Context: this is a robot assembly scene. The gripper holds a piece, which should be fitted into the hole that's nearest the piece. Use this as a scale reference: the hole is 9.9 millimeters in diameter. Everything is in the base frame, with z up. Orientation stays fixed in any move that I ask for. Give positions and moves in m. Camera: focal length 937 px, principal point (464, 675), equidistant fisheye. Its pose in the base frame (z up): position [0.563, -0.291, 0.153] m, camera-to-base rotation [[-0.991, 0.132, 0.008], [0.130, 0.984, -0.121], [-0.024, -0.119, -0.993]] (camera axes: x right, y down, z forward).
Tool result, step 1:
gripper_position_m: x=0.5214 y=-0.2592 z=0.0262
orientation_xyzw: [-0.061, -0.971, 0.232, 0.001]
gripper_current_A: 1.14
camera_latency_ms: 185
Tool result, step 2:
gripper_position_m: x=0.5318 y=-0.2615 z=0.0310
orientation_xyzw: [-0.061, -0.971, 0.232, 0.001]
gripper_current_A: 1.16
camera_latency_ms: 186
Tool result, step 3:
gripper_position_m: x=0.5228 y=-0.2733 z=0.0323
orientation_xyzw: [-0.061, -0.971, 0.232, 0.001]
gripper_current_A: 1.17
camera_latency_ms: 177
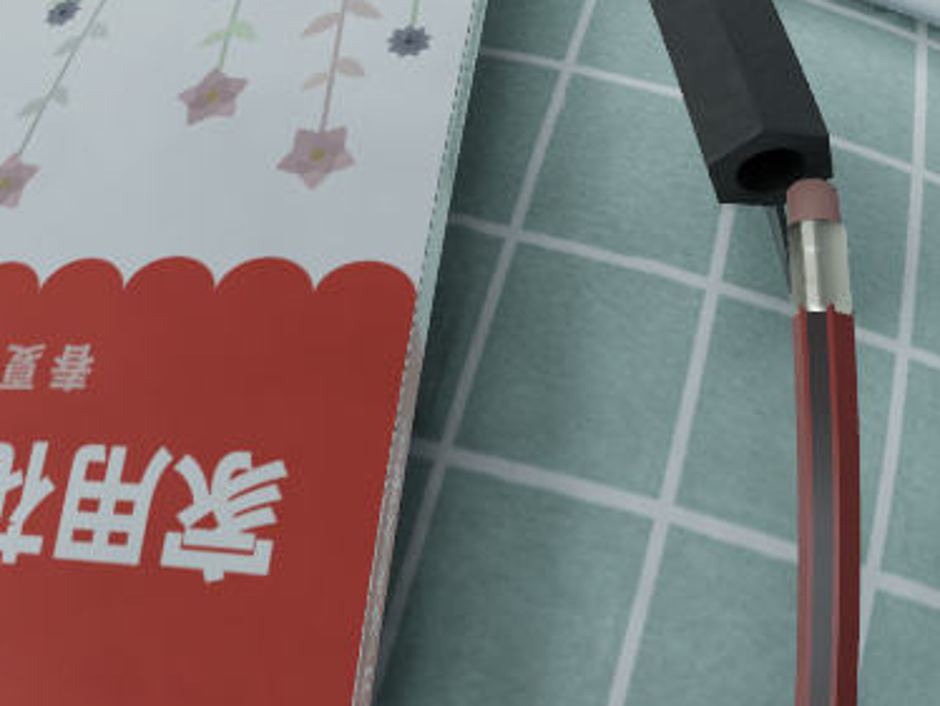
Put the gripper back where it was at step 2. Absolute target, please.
x=0.5318 y=-0.2615 z=0.0310

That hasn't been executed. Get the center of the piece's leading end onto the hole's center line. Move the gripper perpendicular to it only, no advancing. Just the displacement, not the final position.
x=0.0041 y=0.0000 z=-0.0015
